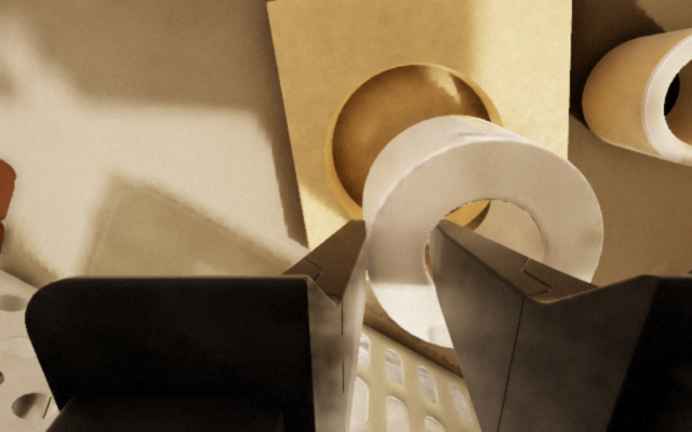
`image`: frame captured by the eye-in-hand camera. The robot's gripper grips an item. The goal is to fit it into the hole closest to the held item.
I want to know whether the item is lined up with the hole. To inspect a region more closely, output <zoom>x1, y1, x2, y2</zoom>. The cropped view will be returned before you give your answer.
<zoom>260, 30, 640, 410</zoom>
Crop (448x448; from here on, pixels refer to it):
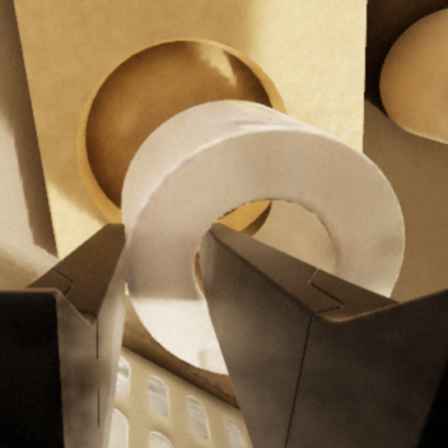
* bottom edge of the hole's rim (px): (175, 248)
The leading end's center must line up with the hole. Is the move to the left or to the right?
left
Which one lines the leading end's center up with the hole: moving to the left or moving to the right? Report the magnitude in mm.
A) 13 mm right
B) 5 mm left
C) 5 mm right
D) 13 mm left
D
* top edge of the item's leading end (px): (231, 99)
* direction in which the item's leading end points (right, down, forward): [0.02, -0.36, 0.93]
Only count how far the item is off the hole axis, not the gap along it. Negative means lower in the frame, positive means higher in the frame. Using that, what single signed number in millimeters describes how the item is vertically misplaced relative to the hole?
-14 mm
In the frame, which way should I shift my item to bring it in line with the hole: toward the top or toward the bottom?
top
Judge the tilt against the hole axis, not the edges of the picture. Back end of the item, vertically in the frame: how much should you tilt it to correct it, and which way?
2.6°, up
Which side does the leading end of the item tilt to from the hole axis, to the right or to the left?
left
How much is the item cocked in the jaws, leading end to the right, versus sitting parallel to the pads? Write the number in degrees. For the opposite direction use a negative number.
0.0
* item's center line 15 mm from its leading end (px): (233, 220)
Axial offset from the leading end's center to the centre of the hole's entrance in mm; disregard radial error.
Hard to tell from nearly end-on: roughly 1 to 17 mm. A look from the side would help.
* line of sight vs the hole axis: 10.6 degrees
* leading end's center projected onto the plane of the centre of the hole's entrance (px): (219, 196)
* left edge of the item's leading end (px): (121, 202)
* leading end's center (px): (221, 202)
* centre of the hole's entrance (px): (180, 150)
